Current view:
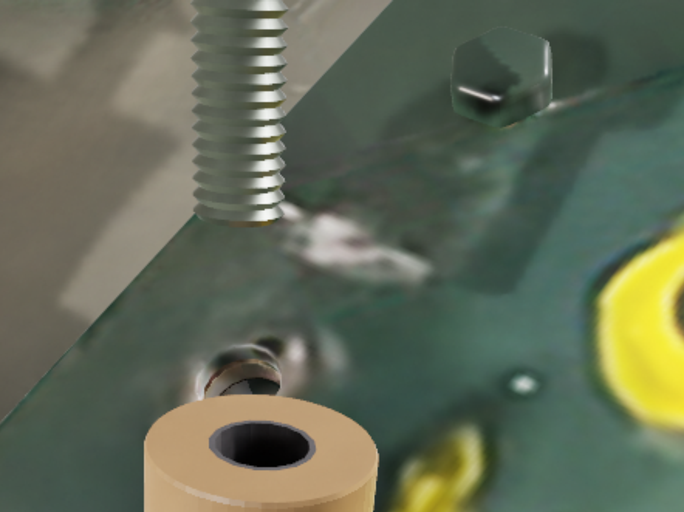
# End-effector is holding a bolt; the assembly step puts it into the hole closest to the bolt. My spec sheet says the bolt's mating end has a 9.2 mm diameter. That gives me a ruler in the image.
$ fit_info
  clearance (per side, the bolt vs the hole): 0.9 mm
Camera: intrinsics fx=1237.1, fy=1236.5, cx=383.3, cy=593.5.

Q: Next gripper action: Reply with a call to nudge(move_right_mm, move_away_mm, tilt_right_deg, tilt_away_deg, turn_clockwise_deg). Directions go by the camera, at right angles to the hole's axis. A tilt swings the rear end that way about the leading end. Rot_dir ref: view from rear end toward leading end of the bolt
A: nudge(3.6, 2.8, 2, -5, 0)
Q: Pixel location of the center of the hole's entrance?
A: (262, 444)
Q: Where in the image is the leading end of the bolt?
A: (238, 218)
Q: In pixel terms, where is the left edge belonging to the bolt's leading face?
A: (192, 216)
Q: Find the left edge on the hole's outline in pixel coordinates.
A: (214, 441)
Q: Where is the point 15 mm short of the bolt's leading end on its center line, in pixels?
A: (239, 60)
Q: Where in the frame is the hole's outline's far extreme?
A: (263, 422)
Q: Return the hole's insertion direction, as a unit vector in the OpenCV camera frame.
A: [-0.10, 0.82, 0.56]
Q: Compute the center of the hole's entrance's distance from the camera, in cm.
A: 14.6 cm
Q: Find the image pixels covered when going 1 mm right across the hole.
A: 8.6
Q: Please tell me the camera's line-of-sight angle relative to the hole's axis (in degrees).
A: 62°
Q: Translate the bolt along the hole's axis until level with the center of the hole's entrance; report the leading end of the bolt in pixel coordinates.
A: (230, 454)
